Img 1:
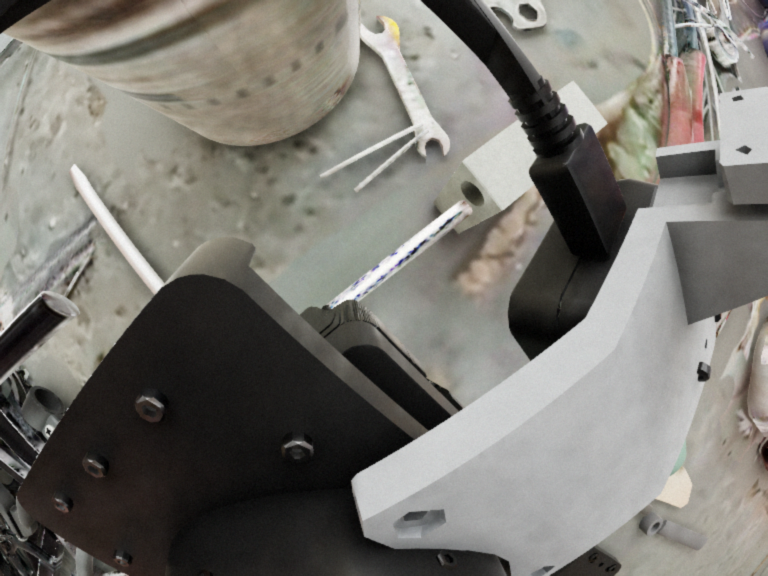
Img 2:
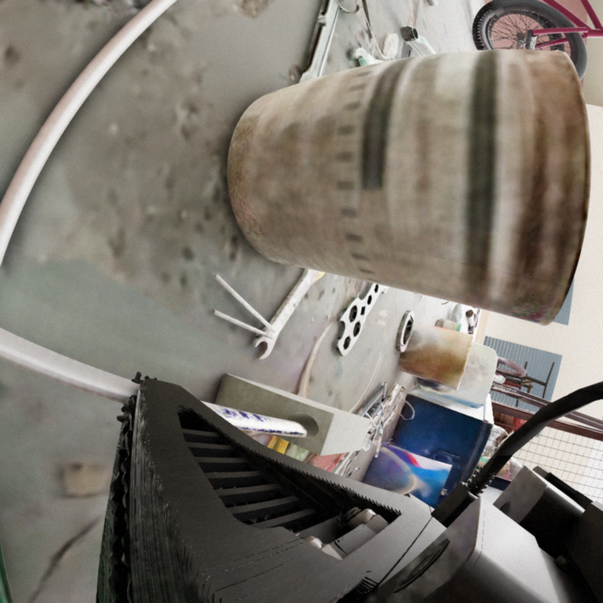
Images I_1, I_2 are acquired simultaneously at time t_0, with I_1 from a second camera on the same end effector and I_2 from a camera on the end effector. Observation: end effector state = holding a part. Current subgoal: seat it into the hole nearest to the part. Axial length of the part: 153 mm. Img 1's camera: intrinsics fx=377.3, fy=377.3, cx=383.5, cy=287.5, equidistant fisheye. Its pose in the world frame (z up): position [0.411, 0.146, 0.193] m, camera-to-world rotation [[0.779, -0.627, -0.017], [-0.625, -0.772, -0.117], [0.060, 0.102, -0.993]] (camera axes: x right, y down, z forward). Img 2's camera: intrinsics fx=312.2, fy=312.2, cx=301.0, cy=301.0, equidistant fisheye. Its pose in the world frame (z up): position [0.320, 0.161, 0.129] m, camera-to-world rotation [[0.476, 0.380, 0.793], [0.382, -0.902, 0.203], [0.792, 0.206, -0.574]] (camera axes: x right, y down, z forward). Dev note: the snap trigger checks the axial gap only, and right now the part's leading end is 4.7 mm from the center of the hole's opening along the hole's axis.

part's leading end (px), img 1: (467, 206)
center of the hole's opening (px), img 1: (472, 193)
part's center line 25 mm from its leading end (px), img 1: (412, 248)
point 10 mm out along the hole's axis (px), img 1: (451, 210)
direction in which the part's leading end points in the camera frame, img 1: [0.79, -0.61, -0.12]
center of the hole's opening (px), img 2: (302, 424)
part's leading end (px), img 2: (296, 429)
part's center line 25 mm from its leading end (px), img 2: (262, 423)
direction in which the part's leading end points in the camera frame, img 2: [0.55, 0.41, 0.73]
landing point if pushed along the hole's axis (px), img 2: (301, 429)
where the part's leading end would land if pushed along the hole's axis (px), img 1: (476, 198)

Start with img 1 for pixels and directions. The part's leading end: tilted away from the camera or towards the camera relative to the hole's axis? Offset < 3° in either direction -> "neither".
towards

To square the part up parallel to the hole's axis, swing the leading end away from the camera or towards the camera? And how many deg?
6° away

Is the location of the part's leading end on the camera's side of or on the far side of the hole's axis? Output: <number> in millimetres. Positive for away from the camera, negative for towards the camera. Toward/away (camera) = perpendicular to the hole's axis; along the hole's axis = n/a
-0.4

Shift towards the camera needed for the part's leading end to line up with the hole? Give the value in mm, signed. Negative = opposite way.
-0.4
